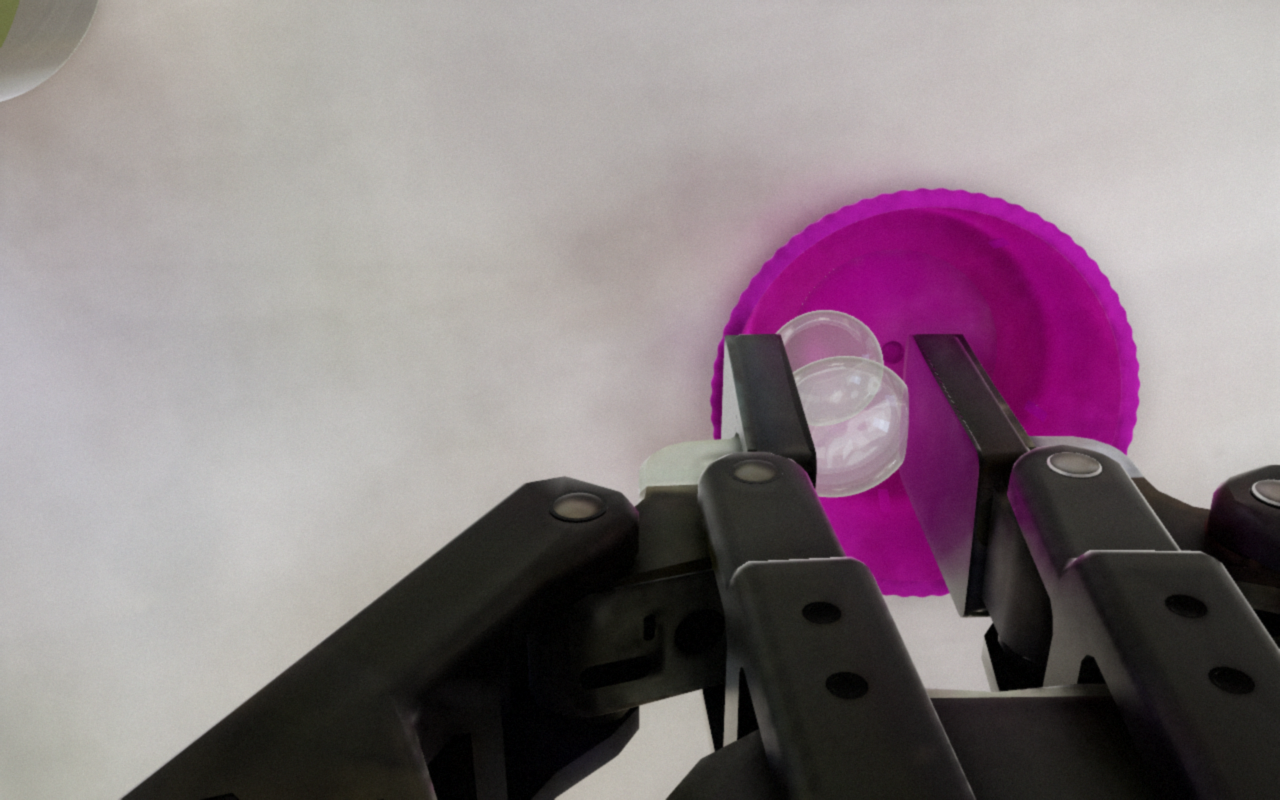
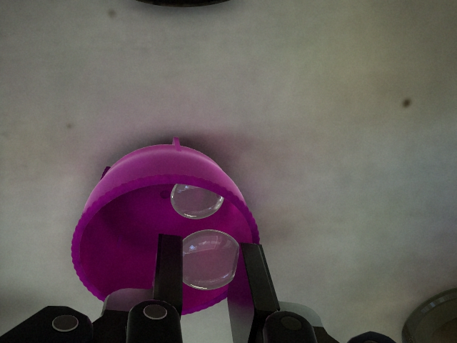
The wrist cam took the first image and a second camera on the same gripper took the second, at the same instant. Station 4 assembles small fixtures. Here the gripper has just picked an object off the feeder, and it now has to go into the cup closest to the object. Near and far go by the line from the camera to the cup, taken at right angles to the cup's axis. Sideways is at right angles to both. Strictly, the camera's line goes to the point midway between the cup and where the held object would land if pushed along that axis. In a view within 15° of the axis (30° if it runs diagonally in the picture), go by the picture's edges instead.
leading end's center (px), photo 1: [835, 419]
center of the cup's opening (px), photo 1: [923, 403]
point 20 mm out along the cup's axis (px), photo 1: [947, 444]
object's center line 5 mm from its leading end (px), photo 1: [841, 436]
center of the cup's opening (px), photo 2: [168, 254]
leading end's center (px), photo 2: [207, 255]
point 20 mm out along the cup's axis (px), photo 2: [170, 302]
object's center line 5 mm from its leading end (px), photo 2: [208, 264]
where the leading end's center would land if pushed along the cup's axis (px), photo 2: [207, 252]
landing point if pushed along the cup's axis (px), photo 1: [834, 416]
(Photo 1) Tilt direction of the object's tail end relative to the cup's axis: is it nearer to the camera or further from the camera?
further
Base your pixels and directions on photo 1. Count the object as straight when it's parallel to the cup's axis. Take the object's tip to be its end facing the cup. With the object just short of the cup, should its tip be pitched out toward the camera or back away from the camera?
Back away from the camera
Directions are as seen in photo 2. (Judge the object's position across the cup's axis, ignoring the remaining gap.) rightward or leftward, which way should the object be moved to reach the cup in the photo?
leftward
